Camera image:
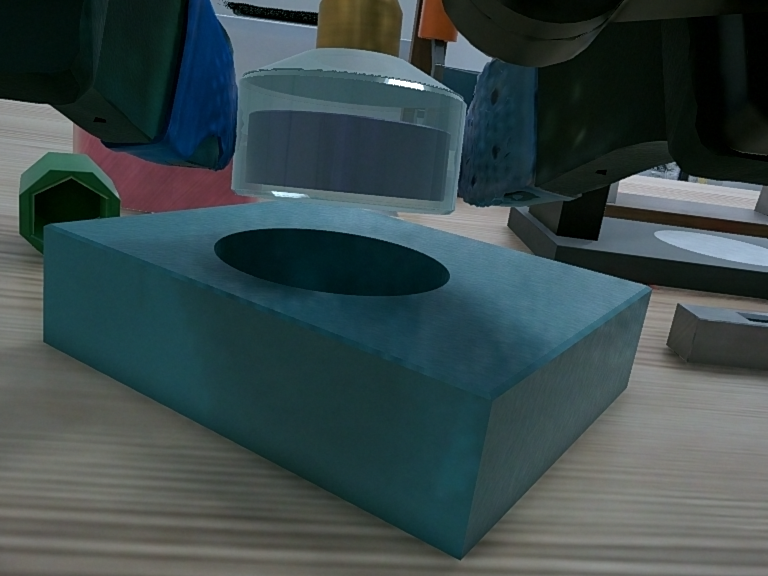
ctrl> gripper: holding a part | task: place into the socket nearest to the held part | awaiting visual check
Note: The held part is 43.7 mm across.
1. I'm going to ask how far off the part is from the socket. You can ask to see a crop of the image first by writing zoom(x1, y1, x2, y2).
zoom(60, 0, 520, 460)
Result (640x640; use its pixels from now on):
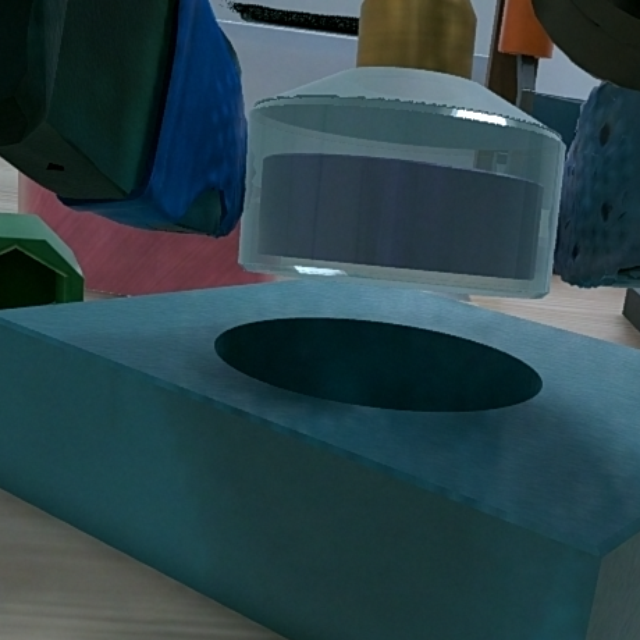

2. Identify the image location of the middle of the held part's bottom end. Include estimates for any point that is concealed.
(395, 284)

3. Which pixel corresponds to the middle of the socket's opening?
(381, 358)

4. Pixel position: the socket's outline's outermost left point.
(217, 337)

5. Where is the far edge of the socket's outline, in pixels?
(385, 322)

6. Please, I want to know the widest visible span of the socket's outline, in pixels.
330

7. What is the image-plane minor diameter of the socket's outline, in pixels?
86

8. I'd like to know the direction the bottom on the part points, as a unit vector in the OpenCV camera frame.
[-0.10, 0.99, 0.13]

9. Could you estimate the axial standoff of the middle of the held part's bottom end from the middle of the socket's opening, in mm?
10

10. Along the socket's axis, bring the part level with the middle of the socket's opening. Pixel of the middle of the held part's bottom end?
(386, 349)

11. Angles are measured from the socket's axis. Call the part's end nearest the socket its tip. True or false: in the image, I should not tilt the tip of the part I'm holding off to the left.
False

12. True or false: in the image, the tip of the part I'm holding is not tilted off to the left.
True

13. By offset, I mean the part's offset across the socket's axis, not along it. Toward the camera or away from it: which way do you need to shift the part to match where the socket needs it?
Toward

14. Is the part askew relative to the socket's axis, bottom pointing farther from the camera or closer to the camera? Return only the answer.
closer

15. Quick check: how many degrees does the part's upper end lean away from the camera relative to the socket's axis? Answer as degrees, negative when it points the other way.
9
